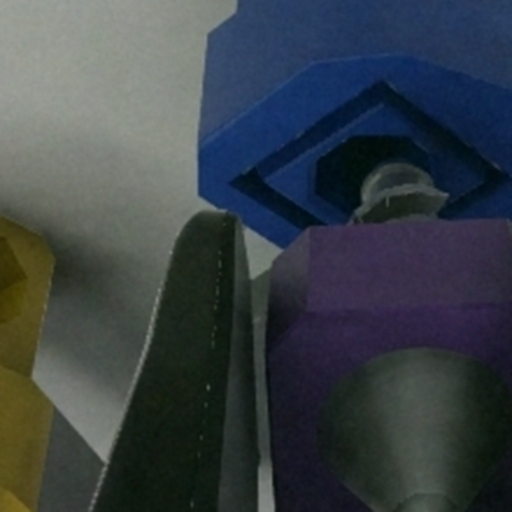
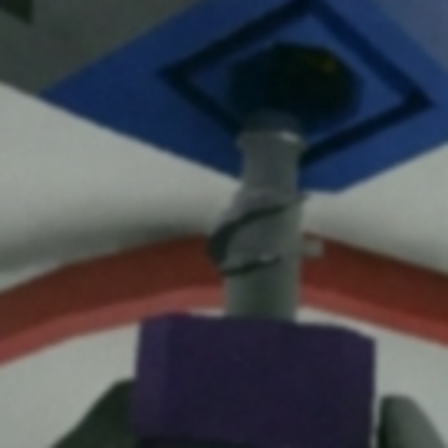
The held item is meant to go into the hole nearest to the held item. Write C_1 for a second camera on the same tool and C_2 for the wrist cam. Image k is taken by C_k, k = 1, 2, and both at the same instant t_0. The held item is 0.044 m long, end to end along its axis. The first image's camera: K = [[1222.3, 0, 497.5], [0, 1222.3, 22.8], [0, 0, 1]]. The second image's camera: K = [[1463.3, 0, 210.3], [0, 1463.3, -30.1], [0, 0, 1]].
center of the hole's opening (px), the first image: x=375, y=182
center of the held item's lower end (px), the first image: x=396, y=179
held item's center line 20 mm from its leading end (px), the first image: x=407, y=306
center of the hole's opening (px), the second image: x=294, y=90
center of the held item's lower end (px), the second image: x=273, y=119
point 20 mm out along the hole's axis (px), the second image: x=282, y=255
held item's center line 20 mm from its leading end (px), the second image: x=259, y=315
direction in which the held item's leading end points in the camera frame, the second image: [0.08, -0.87, 0.48]
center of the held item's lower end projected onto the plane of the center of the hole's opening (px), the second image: x=274, y=104
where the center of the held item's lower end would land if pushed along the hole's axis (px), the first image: x=395, y=165
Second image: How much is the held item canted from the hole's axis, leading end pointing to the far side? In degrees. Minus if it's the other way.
-17
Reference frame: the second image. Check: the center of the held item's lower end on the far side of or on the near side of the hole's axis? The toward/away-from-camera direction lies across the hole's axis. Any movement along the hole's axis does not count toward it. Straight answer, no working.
far side
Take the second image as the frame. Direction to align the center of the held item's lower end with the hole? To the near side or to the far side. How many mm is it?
2 mm to the near side
